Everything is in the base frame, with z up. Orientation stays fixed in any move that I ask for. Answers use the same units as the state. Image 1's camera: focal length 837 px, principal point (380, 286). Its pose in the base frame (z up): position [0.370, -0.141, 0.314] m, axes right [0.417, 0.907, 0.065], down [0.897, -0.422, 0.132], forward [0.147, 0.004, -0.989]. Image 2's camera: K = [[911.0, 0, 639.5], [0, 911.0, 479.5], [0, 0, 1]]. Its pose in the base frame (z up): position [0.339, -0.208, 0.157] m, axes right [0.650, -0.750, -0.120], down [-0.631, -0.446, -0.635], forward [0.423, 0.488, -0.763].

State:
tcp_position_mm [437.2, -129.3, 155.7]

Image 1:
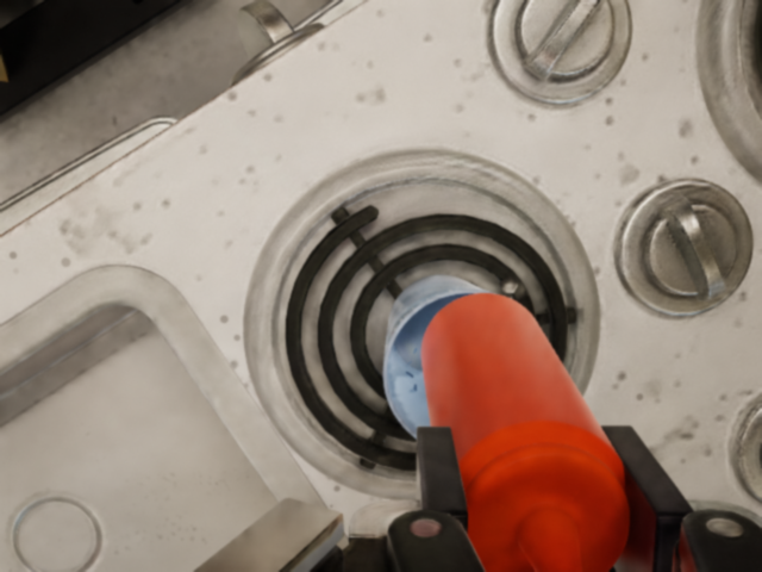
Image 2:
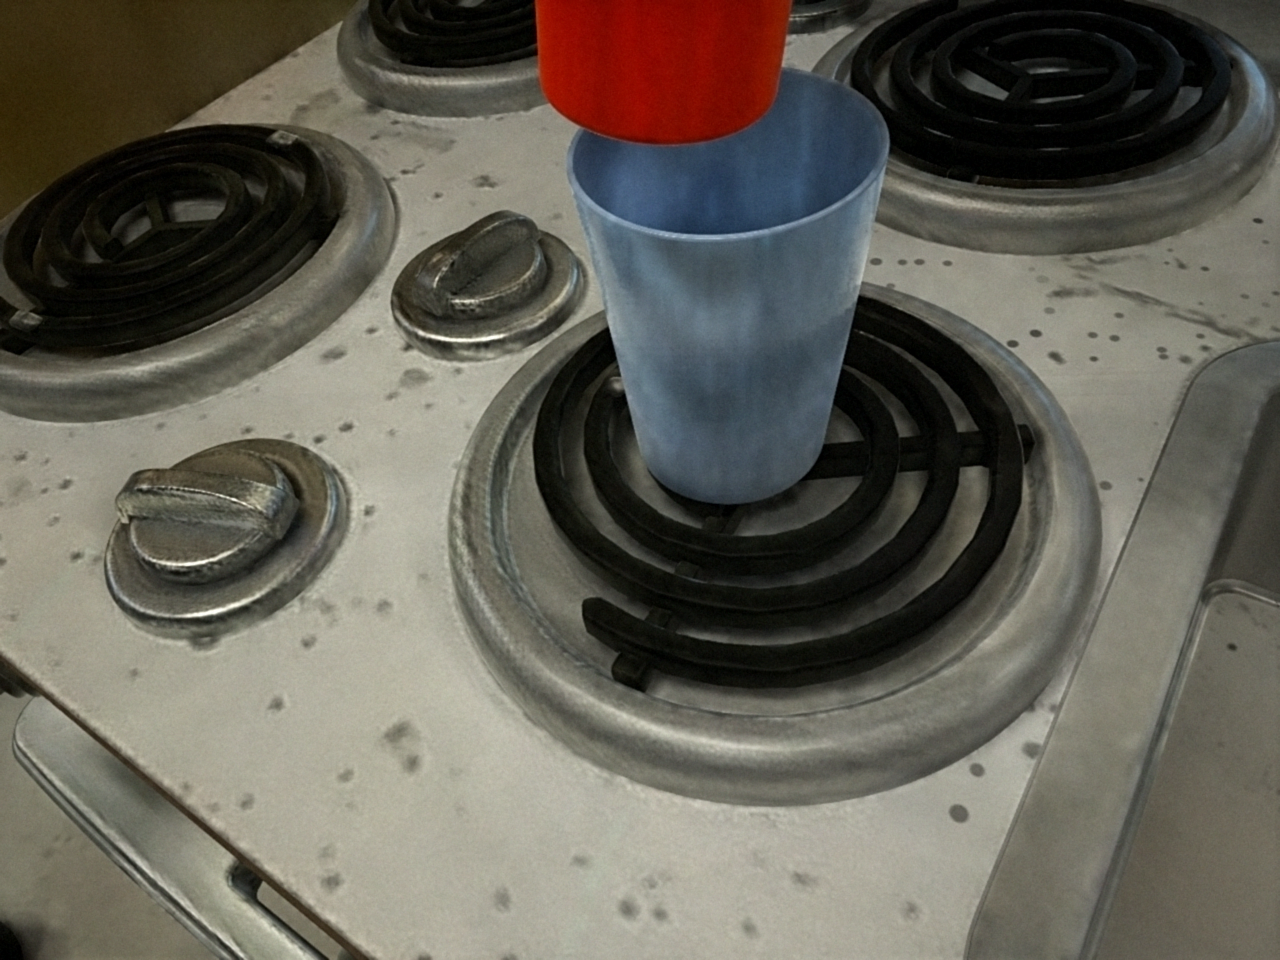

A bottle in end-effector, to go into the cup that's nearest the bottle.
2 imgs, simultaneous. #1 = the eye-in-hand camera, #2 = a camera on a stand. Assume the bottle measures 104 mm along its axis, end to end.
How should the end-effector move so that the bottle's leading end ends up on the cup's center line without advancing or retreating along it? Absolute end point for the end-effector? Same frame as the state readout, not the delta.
[444.5, -135.0, 155.7]

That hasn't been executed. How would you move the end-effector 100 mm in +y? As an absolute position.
[437.2, -29.3, 155.7]
